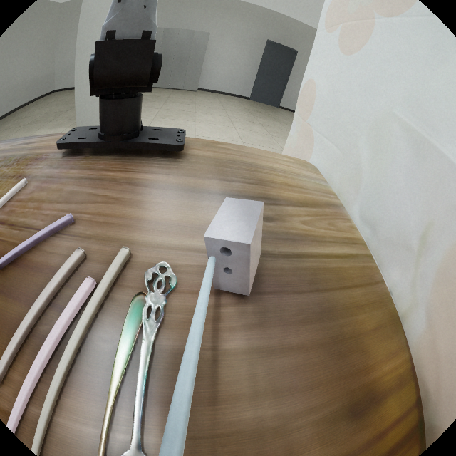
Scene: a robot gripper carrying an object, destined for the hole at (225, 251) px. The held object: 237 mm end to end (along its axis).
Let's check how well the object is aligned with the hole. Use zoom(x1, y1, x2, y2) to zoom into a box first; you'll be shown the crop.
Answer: zoom(180, 220, 280, 320)
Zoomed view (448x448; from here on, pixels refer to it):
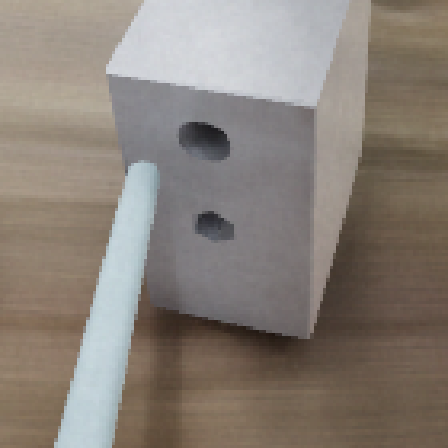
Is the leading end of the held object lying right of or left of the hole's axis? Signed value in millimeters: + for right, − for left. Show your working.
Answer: Leading end at (144, 171), hole at (204, 141)
Gap along the axis ≈ 4.6 mm
Pushed straight in, it lands at (156, 146)
Its miss has a component of 41.3 px left
Scale that way ≈ 7.72 px/mm
Offset = 41.3 / 7.72 = 5.3 mm
Answer: -5.3
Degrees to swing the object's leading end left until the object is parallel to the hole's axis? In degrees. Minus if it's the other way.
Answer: -8
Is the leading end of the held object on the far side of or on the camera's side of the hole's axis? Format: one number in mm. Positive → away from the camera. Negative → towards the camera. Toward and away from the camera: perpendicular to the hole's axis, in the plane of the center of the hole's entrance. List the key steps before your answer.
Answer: Leading end at (144, 171), hole at (204, 141)
Gap along the axis ≈ 4.6 mm
Pushed straight in, it lands at (156, 146)
Its miss has a component of 23.7 px away from the camera
Scale that way ≈ 4.89 px/mm
Offset = 23.7 / 4.89 = 4.8 mm
Answer: +4.8
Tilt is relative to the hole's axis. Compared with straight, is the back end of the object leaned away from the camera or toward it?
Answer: Toward the camera
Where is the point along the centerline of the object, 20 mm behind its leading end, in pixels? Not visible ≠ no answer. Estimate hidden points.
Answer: (122, 270)
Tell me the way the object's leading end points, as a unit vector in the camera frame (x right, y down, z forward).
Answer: [0.06, -0.42, 0.91]
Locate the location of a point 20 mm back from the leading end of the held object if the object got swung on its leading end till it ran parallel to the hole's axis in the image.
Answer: (85, 295)
